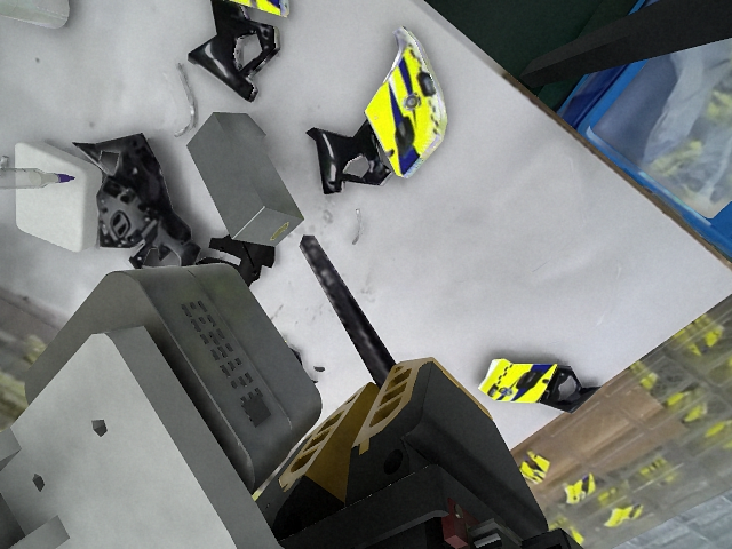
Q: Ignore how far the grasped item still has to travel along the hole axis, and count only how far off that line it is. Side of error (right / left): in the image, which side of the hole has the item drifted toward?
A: Right

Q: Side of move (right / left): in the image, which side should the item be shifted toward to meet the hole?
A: Left

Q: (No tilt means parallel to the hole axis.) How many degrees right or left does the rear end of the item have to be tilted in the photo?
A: 2° left.

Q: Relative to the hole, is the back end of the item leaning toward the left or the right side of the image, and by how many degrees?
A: Toward the right side, 2 degrees

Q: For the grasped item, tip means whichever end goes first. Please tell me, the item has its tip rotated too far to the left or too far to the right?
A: Too far to the left.
